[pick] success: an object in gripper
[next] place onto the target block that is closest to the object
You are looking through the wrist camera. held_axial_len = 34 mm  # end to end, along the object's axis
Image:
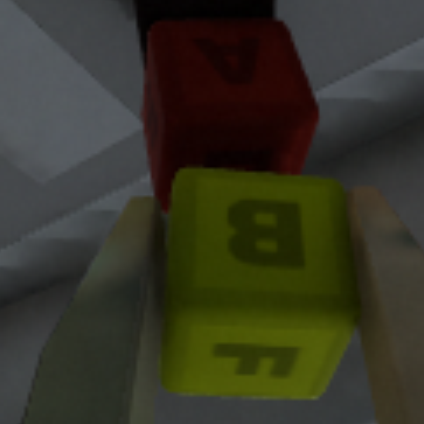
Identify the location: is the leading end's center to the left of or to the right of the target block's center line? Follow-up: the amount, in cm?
0.01 cm left
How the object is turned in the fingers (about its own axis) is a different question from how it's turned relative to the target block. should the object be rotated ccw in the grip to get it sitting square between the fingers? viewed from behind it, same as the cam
yes
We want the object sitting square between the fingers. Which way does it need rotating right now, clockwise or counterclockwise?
It needs rotating counterclockwise, by 10°.
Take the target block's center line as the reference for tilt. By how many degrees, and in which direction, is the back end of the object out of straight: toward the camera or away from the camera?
7°, toward the camera
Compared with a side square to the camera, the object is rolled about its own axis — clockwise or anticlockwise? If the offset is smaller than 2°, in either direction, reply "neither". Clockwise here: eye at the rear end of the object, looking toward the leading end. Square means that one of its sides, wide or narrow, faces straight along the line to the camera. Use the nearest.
clockwise
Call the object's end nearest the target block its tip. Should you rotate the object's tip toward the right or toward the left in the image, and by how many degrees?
Toward the left, 10°
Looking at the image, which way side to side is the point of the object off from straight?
Right
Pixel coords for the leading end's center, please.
x=249, y=220
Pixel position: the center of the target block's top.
x=237, y=170
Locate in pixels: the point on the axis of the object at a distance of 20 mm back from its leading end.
x=252, y=299
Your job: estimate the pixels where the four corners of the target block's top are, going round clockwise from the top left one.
x=172, y=124, x=321, y=117, x=291, y=208, x=160, y=218
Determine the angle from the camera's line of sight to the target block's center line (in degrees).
53
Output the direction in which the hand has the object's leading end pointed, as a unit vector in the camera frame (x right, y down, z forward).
[-0.02, -0.68, 0.73]
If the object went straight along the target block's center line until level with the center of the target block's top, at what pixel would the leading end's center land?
x=236, y=170
